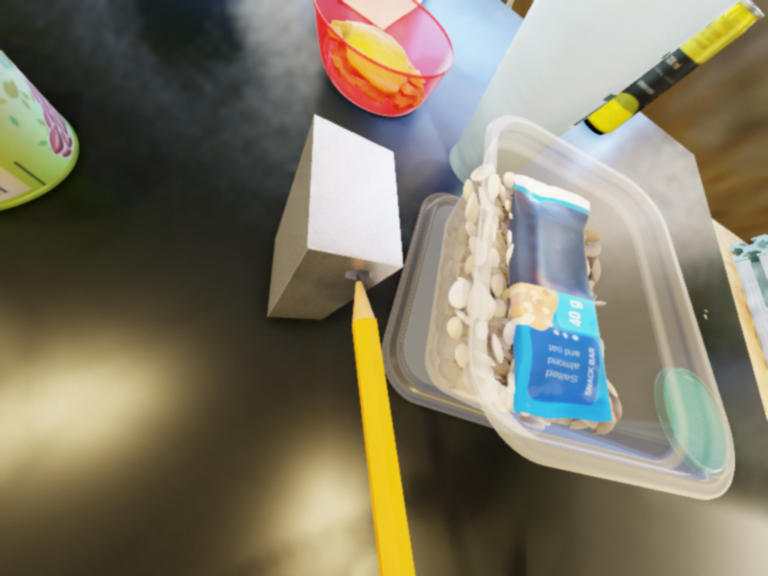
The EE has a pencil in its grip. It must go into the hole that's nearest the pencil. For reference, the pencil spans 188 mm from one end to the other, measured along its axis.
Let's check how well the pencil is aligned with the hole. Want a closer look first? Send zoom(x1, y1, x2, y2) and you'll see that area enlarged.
zoom(300, 250, 420, 370)
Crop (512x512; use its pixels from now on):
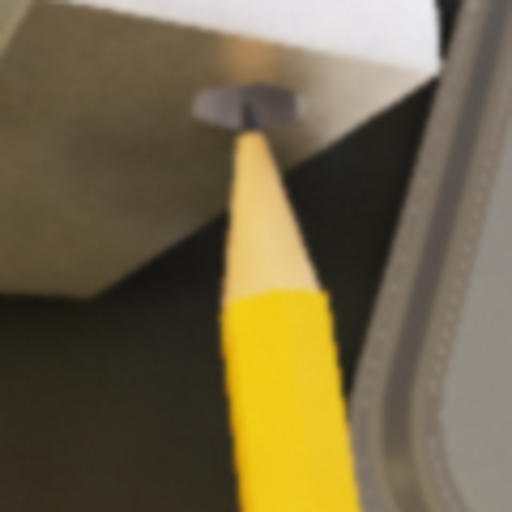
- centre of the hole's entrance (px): (250, 107)
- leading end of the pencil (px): (246, 103)
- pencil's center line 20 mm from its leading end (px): (280, 360)
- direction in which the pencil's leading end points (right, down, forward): [-0.16, -0.92, 0.36]

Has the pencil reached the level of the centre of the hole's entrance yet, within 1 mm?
yes
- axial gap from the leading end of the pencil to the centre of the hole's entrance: 0.7 mm
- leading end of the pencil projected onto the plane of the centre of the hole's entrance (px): (246, 95)
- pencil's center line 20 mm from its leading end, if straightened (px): (251, 365)

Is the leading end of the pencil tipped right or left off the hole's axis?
left

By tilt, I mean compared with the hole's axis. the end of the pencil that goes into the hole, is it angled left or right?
left

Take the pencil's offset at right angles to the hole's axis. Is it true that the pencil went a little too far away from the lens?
No

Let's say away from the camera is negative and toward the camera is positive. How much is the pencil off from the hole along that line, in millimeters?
+2.5 mm

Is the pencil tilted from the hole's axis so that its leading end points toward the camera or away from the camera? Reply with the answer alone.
away

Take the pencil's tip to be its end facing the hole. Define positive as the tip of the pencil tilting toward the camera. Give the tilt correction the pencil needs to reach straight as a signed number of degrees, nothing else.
3
